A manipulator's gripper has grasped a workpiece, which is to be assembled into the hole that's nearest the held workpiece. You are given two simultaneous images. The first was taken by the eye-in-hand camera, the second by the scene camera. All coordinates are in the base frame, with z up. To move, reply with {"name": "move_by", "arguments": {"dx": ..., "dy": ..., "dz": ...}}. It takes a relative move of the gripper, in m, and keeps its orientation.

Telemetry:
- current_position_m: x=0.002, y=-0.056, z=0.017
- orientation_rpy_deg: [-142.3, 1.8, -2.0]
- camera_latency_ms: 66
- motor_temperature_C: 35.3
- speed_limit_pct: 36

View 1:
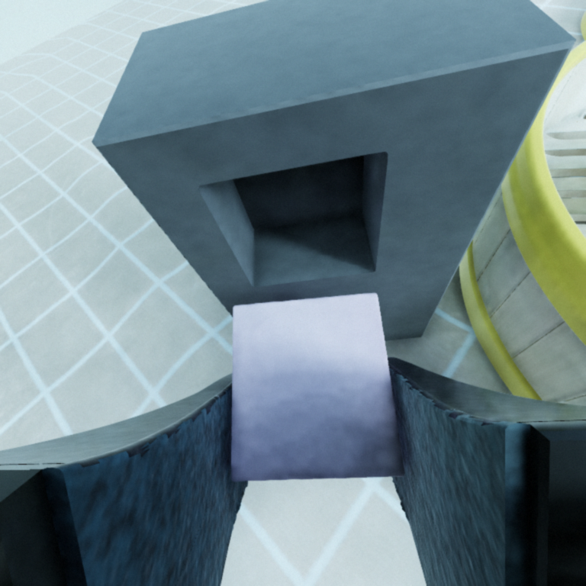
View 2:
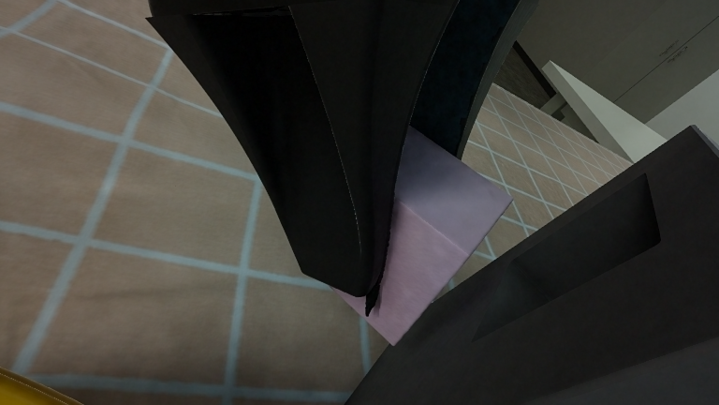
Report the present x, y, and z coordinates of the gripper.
x=0.002, y=-0.056, z=0.017
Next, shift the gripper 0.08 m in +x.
{"name": "move_by", "arguments": {"dx": 0.080, "dy": 0.000, "dz": 0.000}}
